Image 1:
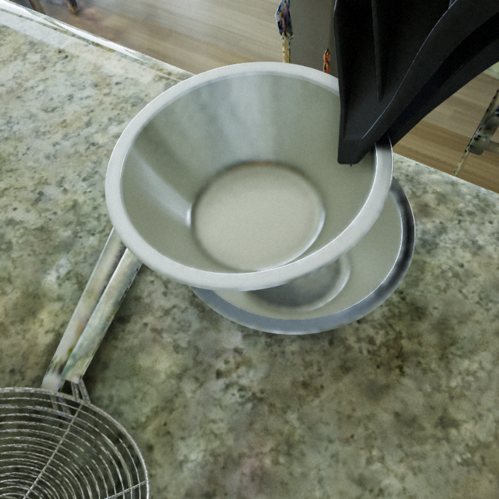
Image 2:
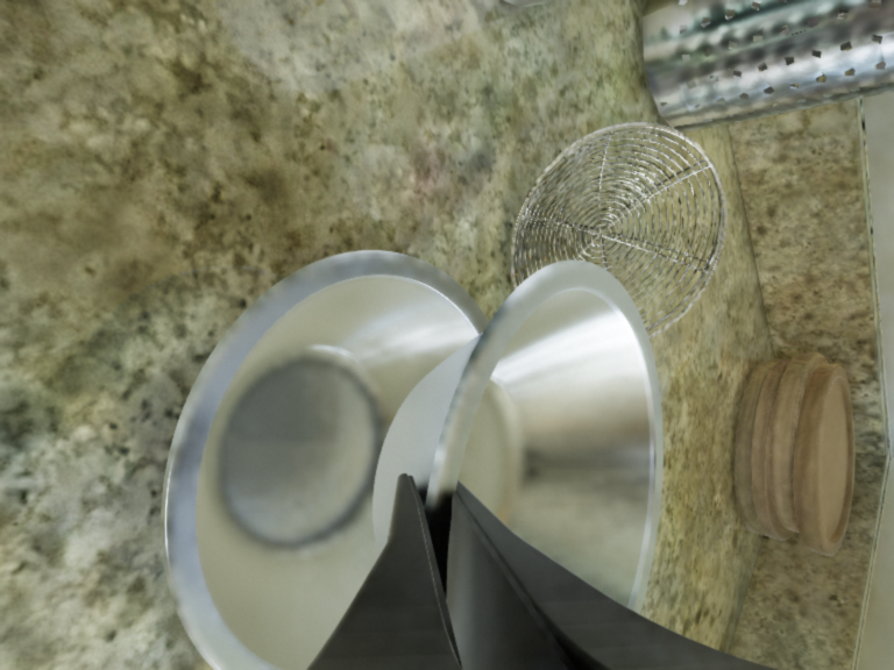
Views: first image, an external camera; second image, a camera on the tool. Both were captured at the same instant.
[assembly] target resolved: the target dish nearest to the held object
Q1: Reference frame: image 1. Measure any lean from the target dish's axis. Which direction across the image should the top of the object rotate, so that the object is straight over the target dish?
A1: Right

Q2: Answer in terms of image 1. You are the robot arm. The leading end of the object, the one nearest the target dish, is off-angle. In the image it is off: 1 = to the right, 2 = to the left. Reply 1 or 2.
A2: 1

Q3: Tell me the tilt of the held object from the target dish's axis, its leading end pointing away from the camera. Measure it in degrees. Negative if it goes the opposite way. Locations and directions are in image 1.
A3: +1

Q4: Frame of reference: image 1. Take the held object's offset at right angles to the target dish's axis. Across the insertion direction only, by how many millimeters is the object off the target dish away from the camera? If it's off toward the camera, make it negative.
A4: -2.4 mm
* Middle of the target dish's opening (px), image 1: x=291, y=220
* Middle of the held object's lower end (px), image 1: x=256, y=215
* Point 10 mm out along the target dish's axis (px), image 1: x=291, y=209
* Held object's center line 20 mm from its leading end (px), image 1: x=252, y=194
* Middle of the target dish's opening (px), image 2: x=388, y=471
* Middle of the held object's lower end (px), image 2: x=448, y=477
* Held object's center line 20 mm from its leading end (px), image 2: x=499, y=488
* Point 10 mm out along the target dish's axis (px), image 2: x=410, y=476
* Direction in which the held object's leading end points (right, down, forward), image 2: [-0.79, -0.03, 0.61]
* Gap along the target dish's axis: 8.6 mm
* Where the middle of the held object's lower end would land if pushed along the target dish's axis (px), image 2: x=430, y=473
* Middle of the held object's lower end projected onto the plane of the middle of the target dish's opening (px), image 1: x=257, y=224
